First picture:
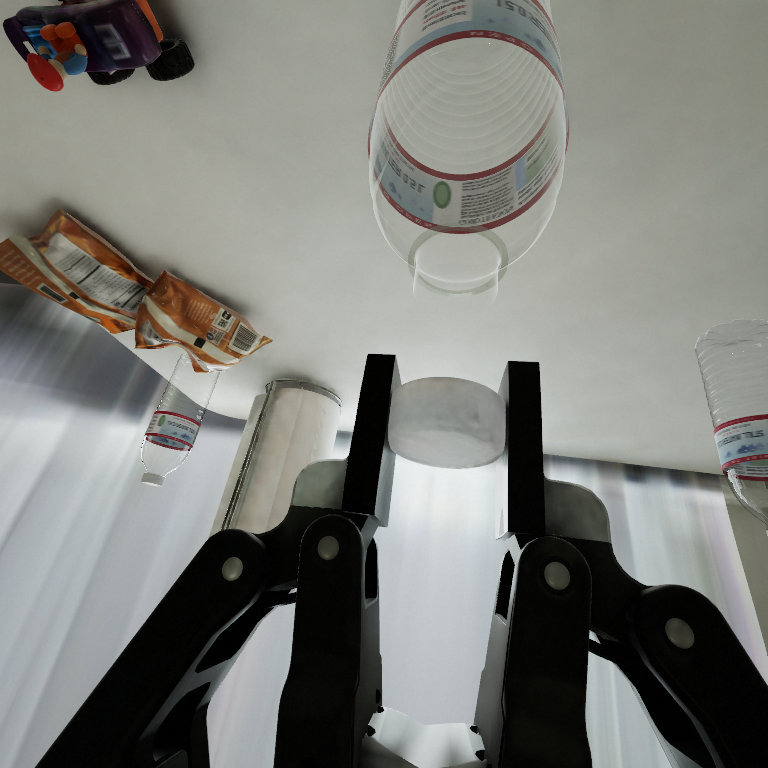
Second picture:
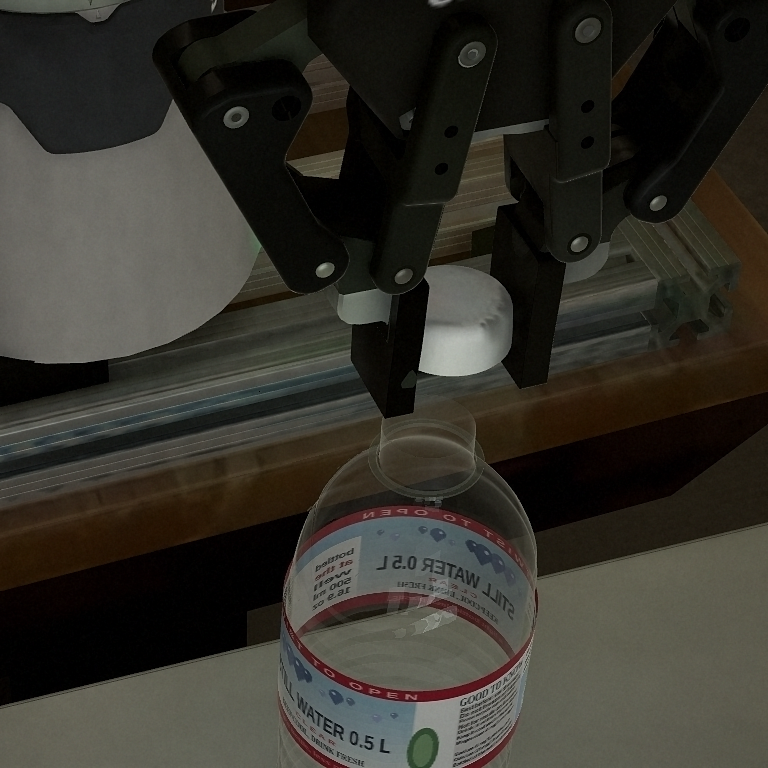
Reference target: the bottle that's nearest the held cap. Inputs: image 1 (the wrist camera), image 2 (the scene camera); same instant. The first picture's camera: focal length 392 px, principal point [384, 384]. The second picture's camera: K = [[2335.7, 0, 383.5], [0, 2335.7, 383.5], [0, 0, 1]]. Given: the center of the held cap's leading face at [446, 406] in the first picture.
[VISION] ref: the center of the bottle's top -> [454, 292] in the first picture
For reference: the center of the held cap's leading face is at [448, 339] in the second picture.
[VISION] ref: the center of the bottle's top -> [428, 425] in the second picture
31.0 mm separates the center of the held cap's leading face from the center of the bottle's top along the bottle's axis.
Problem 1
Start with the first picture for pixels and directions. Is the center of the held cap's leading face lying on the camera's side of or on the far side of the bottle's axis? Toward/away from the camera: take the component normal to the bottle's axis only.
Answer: far side
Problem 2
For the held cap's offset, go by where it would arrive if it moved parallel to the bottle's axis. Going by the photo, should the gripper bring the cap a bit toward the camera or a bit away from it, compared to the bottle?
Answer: A bit toward the camera, 5.7 mm.
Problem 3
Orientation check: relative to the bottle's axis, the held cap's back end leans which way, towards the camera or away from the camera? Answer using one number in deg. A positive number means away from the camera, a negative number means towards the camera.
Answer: -3
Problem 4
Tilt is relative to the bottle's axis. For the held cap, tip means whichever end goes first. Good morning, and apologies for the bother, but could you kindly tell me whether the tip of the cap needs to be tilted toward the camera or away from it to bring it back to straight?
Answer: Toward
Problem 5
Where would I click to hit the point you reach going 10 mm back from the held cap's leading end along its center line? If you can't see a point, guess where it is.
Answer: [443, 444]
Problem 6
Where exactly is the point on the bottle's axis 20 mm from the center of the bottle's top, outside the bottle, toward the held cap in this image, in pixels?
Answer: [448, 356]
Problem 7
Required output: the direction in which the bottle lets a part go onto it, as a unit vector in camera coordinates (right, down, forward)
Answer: [0.15, -0.88, 0.44]
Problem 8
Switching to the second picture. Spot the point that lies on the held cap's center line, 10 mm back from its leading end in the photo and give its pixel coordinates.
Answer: [450, 303]
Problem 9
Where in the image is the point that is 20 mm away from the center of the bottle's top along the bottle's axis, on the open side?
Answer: [433, 361]
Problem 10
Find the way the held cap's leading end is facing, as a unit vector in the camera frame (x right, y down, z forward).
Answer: [-0.03, 0.79, 0.61]
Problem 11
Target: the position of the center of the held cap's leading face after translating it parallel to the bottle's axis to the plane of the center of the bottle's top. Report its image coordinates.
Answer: [440, 440]
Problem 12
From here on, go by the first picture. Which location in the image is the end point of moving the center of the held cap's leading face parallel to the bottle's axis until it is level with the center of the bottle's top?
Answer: [455, 306]
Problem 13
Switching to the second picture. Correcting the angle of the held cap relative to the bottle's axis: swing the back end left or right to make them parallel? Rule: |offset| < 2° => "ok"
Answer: ok
